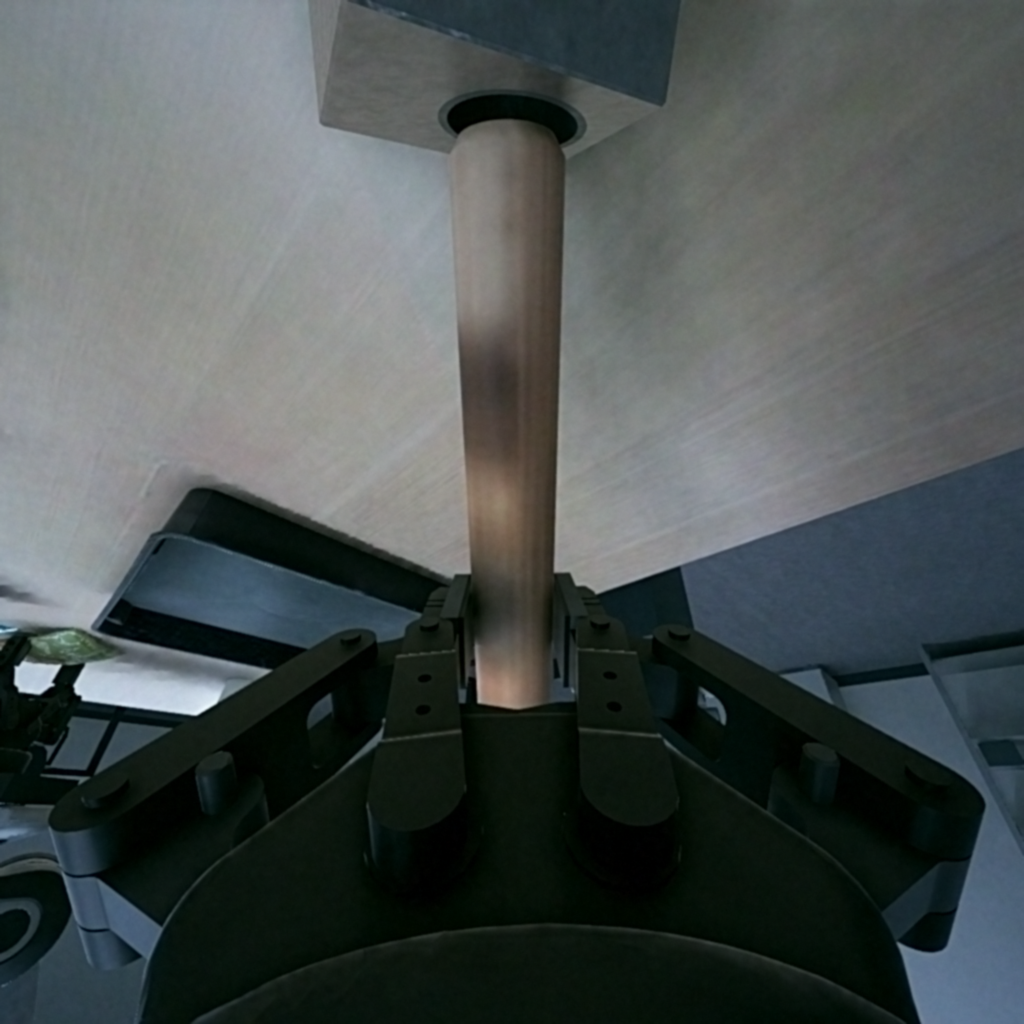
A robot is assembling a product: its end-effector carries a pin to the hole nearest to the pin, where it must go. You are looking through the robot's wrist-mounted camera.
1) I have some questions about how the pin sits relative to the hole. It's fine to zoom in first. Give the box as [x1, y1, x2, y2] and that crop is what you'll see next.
[300, 0, 890, 590]
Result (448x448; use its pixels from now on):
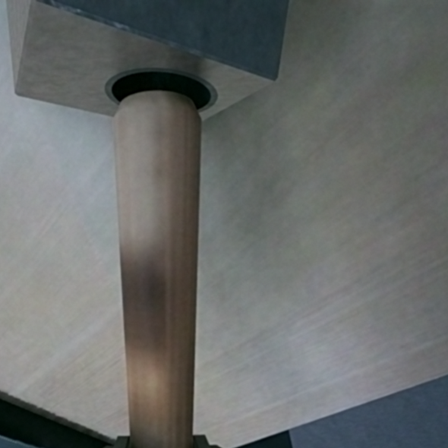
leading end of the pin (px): (156, 106)
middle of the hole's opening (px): (161, 95)
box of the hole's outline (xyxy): [111, 71, 211, 114]
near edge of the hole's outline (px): (162, 71)
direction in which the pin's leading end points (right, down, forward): [-0.01, -0.92, -0.39]
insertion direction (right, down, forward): [0.05, -0.92, -0.39]
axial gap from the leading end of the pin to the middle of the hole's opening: 2 mm
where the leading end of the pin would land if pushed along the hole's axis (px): (157, 99)

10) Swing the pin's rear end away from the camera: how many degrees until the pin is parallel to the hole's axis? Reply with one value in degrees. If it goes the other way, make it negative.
0

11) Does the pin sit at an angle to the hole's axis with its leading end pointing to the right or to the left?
left

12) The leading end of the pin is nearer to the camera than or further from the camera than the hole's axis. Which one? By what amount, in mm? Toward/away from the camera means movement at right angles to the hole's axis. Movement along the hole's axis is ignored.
3 mm further

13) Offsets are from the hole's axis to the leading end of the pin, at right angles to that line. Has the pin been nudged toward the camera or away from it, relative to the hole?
Away from it
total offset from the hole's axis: 3 mm
